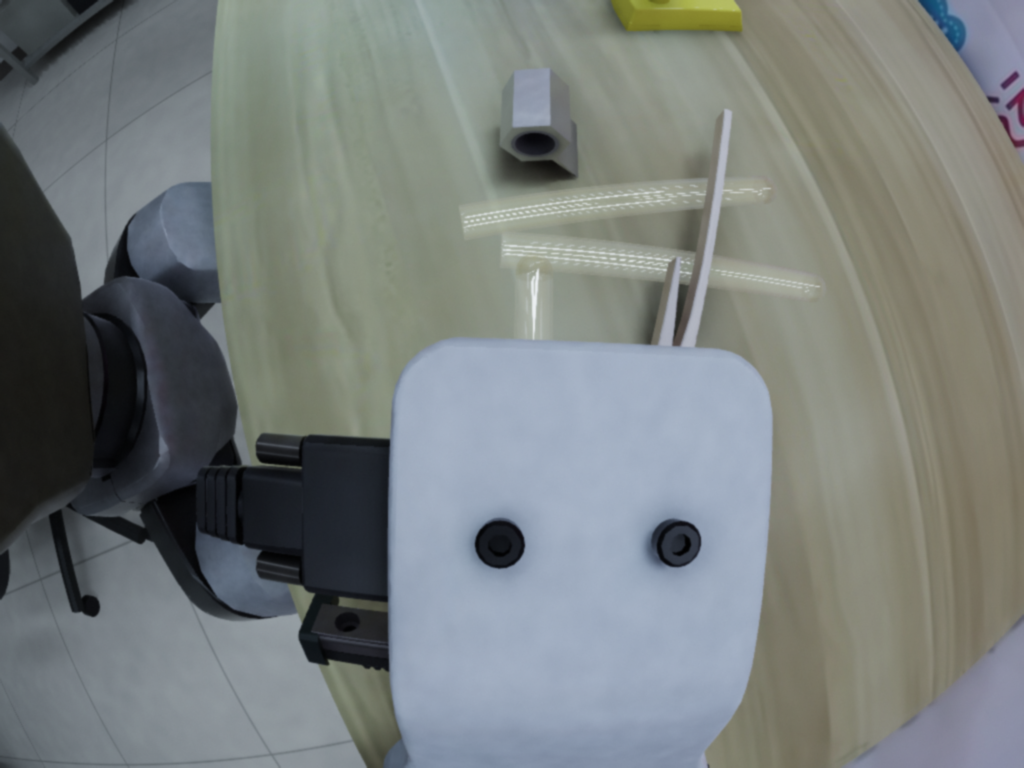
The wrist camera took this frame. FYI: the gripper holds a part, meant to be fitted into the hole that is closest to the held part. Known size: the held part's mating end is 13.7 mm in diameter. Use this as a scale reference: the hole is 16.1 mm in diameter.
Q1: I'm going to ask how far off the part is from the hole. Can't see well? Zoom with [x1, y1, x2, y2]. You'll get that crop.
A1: [380, 100, 690, 410]
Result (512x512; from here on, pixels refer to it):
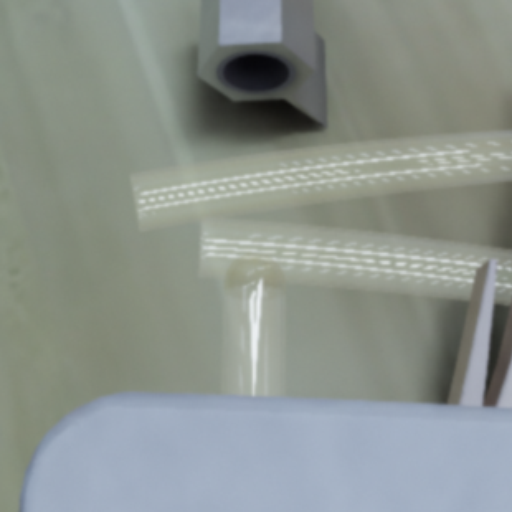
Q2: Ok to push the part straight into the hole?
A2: No. Tilt the part's tail end 4° towards the camera, pivoting on its leading end. Shift the part 2.2 mm towards the camera. Then slide it straight in.
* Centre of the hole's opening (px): [256, 73]
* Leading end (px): [255, 254]
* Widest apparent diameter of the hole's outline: 66 px
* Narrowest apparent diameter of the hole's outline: 37 px
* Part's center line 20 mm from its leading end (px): [254, 341]
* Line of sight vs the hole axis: 55°
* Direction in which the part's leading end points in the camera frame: [0.02, -1.00, 0.05]
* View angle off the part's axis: 72°
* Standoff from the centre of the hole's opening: 48.3 mm
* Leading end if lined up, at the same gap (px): [254, 250]
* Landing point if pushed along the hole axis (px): [257, 78]
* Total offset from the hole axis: 2.2 mm
